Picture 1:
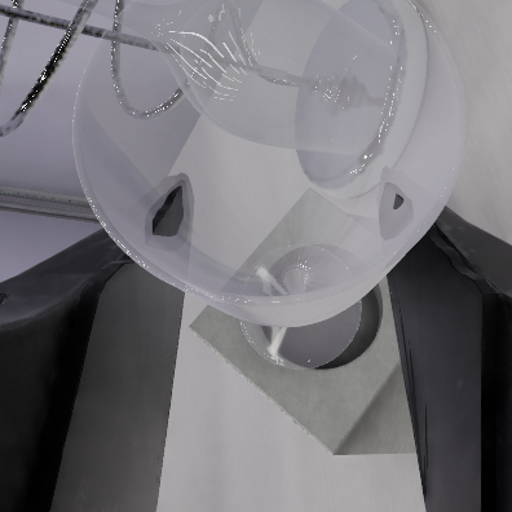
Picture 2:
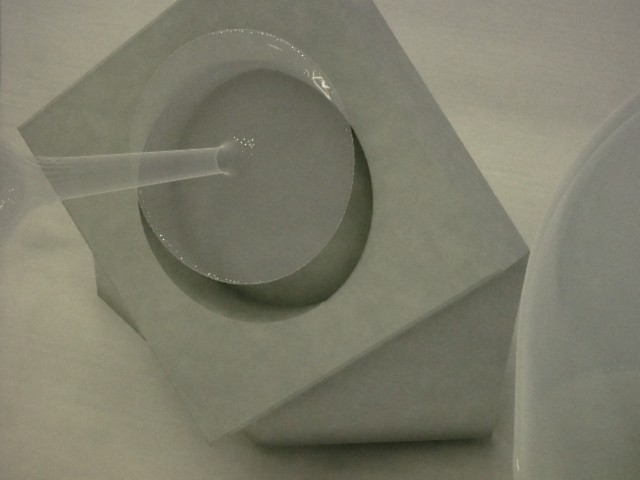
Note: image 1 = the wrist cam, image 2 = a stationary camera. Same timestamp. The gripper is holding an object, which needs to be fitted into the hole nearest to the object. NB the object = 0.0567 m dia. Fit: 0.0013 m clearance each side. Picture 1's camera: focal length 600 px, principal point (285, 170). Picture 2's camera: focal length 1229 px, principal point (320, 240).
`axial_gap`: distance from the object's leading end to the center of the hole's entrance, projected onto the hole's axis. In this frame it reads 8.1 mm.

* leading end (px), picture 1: (299, 304)
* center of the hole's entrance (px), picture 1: (319, 304)
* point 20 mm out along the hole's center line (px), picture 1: (320, 293)
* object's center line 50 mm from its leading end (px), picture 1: (296, 286)
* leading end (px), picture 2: (239, 158)
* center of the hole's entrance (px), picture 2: (250, 196)
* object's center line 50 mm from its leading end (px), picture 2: (108, 173)
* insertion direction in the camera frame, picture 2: [0.35, -0.14, 0.93]
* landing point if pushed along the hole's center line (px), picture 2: (253, 155)
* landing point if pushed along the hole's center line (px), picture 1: (299, 308)
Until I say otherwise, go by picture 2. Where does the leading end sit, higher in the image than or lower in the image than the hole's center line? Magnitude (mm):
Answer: higher, 9.2 mm
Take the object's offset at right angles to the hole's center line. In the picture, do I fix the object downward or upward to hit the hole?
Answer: Fix it downward in the picture.
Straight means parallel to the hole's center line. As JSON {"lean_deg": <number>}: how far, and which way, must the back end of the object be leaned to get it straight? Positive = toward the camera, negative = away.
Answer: {"lean_deg": 4}
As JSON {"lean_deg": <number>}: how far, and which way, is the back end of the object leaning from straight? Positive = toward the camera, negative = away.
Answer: {"lean_deg": -4}
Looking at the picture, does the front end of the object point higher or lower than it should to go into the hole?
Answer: lower
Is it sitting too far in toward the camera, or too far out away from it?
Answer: Too far in toward the camera
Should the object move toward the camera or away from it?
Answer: away
